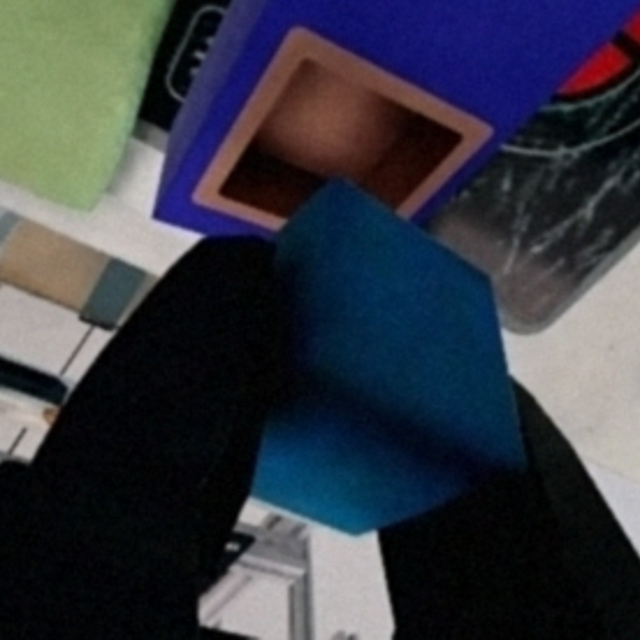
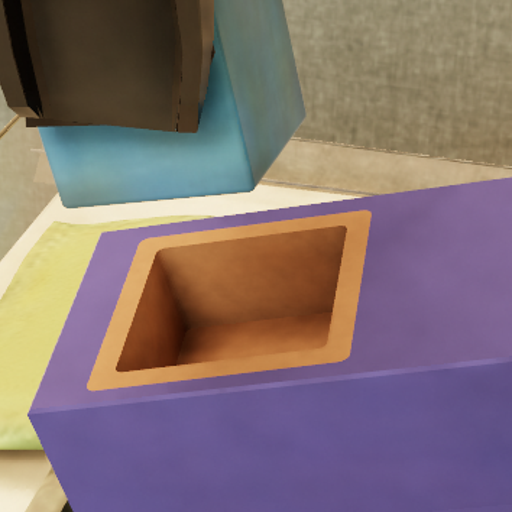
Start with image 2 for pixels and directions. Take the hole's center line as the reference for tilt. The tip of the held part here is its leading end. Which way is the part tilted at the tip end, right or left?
Left

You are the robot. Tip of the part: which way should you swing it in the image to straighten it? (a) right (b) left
a

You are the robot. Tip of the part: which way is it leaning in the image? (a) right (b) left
b

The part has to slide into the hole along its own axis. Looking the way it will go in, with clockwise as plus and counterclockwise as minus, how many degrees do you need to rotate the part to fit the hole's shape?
-6.2°

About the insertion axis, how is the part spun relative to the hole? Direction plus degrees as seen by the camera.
CW 6.2°

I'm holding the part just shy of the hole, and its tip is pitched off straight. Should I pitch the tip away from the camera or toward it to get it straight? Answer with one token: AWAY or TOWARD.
AWAY

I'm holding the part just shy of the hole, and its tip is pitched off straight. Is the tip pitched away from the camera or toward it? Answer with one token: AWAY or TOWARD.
TOWARD
